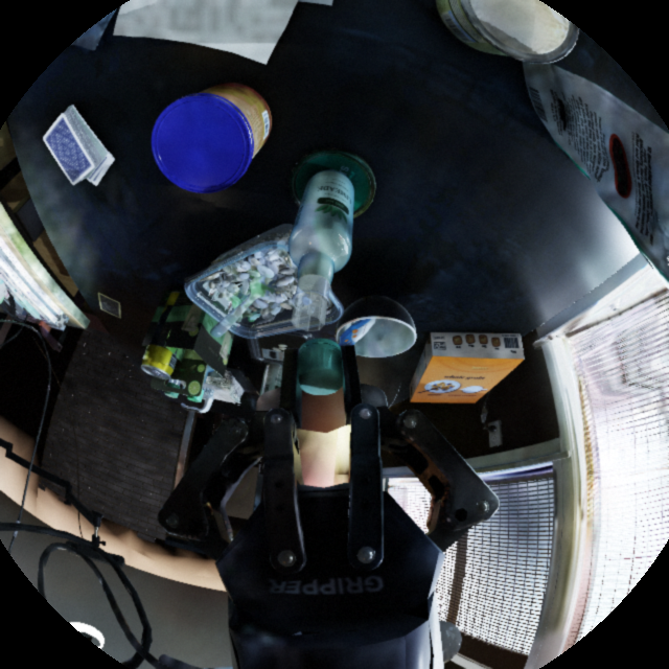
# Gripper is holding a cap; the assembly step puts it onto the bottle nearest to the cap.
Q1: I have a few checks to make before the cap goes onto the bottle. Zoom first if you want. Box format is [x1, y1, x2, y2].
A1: [250, 290, 370, 410]
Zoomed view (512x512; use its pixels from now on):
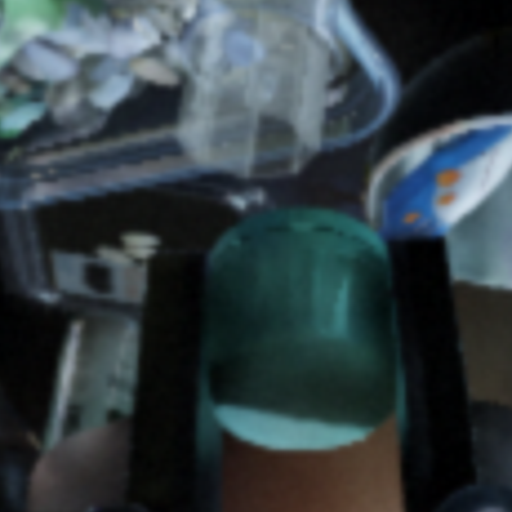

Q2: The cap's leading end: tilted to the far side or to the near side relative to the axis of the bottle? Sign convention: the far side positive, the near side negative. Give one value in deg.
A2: 16

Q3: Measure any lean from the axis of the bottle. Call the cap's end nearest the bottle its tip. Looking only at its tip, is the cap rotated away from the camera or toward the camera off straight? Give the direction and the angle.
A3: Away from the camera, 16°

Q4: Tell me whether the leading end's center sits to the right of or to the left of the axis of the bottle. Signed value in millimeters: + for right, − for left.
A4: 10

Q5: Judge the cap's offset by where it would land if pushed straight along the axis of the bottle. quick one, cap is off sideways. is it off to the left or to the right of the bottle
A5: to the right

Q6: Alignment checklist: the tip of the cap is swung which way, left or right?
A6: left

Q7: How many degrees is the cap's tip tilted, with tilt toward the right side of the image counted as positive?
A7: -5°
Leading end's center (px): (299,271)
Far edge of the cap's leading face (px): (292,329)
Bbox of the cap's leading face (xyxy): [206, 206, 392, 329]
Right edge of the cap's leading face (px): (391,276)
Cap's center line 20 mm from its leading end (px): (302,392)
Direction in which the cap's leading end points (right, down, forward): [-0.05, -0.70, 0.71]
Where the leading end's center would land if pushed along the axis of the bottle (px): (313,151)
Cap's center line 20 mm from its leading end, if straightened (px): (284,412)
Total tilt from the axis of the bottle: 17 degrees
